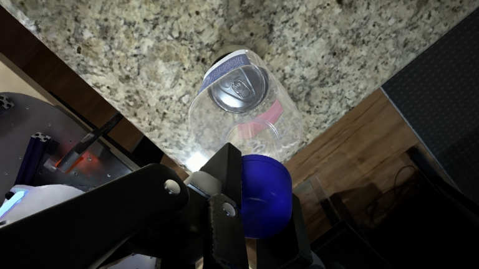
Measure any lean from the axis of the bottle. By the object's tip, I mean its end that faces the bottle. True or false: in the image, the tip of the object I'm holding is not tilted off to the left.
True

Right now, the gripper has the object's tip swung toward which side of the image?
Right

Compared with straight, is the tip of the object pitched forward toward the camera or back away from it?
The tip is pitched forward toward the camera.

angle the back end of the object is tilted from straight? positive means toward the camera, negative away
-12°

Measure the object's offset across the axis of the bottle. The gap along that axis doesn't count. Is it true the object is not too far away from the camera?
No
